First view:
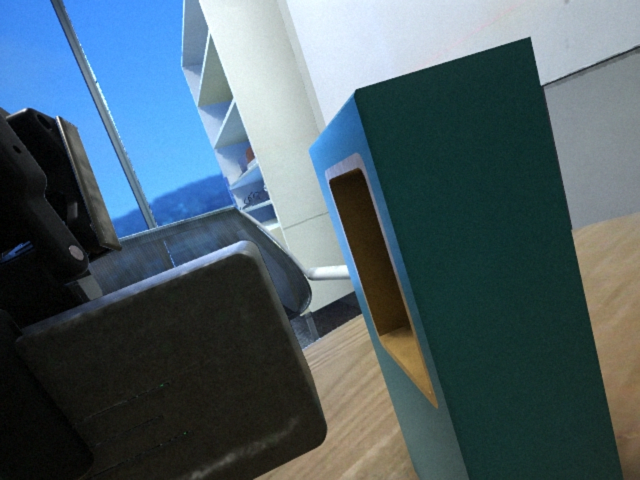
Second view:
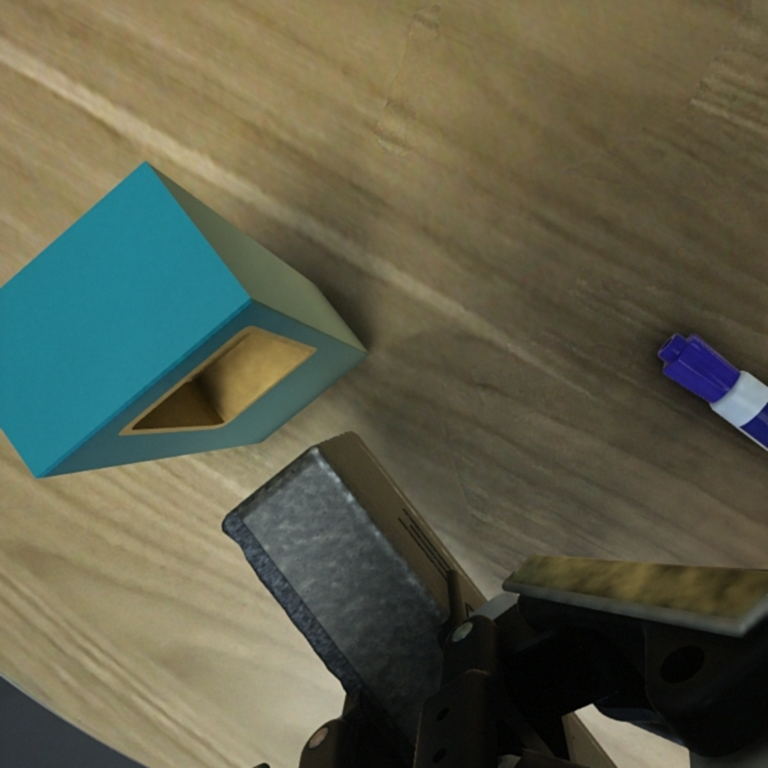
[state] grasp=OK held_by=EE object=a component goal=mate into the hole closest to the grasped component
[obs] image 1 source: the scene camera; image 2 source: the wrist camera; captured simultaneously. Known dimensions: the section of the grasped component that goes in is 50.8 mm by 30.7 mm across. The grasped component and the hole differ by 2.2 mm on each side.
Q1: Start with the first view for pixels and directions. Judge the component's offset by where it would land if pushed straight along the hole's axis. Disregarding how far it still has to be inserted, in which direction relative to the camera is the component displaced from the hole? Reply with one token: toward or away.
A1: away
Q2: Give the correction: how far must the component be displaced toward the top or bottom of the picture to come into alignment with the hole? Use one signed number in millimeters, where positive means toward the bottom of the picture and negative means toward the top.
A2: -5 mm
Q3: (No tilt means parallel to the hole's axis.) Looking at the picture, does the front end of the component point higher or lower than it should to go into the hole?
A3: higher
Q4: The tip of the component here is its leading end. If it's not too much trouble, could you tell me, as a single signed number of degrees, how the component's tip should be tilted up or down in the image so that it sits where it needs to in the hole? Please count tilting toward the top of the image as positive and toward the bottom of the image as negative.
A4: -2°
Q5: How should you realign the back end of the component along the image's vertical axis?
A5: Tilt it up
